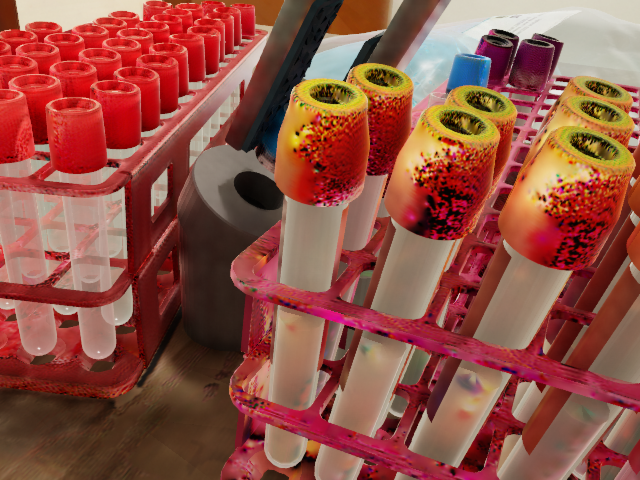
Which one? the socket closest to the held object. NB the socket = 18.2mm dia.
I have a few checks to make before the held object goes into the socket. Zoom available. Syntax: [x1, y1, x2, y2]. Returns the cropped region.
[210, 120, 340, 250]
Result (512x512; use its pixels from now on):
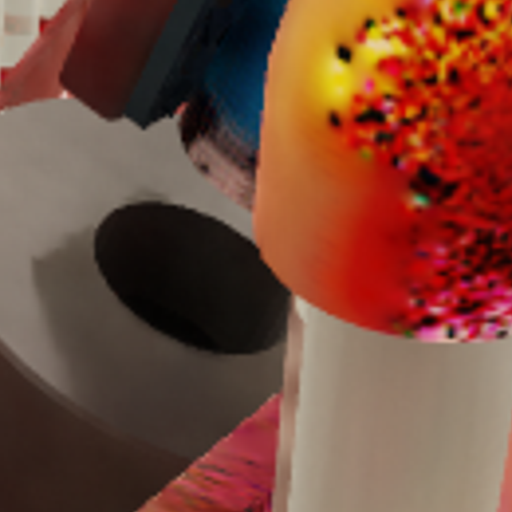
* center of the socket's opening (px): (195, 276)
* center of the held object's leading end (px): (268, 165)
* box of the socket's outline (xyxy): [94, 202, 293, 355]
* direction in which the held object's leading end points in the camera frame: [-0.47, 0.69, 0.55]
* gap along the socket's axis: 12 mm
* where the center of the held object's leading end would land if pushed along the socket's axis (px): (210, 270)
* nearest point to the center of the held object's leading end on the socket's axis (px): (253, 170)

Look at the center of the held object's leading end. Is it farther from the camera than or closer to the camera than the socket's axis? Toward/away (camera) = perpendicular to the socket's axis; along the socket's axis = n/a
farther

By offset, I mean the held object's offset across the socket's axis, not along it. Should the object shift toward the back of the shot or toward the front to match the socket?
Toward the front

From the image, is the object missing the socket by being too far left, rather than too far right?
No

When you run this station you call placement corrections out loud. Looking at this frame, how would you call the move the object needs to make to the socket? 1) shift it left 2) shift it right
1

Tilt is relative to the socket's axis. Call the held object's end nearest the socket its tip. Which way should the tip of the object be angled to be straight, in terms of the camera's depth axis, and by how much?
Away from the camera, 3°

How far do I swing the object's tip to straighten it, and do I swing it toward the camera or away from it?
3°, away from the camera
